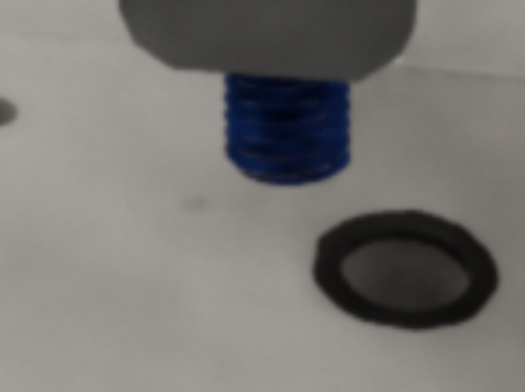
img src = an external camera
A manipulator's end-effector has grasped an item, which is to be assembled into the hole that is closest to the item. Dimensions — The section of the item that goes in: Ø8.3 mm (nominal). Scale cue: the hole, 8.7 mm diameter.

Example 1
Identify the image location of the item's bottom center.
(287, 157)

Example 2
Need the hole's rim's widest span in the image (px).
131

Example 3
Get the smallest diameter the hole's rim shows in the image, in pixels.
79

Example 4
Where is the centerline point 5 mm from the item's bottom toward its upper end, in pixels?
(285, 90)

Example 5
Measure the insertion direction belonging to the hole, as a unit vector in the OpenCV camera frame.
[-0.11, 0.79, 0.61]

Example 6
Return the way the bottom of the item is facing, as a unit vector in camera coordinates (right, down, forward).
[0.01, 0.87, 0.50]

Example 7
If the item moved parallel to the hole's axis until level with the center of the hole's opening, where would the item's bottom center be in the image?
(273, 276)

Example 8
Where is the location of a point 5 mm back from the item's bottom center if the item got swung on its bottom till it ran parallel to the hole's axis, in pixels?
(295, 96)

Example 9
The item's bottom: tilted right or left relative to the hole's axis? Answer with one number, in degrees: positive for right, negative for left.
+7

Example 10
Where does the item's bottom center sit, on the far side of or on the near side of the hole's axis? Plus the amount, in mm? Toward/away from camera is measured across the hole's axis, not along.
2.6 mm to the near side

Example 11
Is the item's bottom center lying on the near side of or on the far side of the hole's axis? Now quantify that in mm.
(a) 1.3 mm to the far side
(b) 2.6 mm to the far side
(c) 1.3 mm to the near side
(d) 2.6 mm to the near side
d

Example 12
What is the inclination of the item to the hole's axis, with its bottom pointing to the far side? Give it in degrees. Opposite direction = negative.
-7

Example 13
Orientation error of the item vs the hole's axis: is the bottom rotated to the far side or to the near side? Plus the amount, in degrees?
7° to the near side

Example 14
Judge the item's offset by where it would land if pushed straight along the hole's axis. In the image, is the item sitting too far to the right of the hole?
No

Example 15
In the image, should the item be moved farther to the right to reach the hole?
Yes
